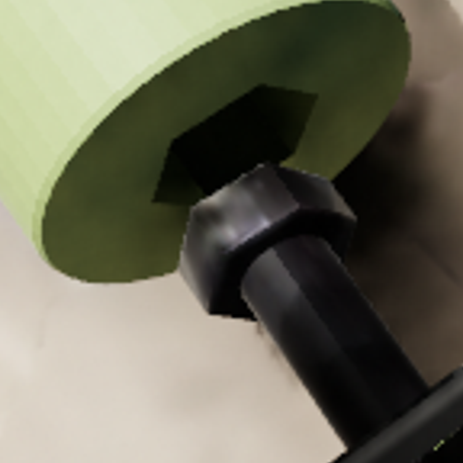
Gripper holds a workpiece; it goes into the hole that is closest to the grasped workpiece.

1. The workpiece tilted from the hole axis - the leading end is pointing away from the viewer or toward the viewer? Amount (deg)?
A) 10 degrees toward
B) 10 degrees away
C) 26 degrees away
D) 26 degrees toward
B
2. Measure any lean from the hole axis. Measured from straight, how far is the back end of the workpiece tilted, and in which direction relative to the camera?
10°, toward the camera
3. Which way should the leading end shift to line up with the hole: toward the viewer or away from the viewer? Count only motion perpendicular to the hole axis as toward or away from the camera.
toward
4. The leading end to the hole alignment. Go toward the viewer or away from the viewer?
toward
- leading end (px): [250, 219]
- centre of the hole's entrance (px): [236, 148]
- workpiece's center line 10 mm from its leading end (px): [315, 312]
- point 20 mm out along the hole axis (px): [387, 352]
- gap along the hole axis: 3.8 mm
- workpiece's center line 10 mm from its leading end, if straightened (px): [324, 319]
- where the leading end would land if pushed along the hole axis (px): [222, 182]
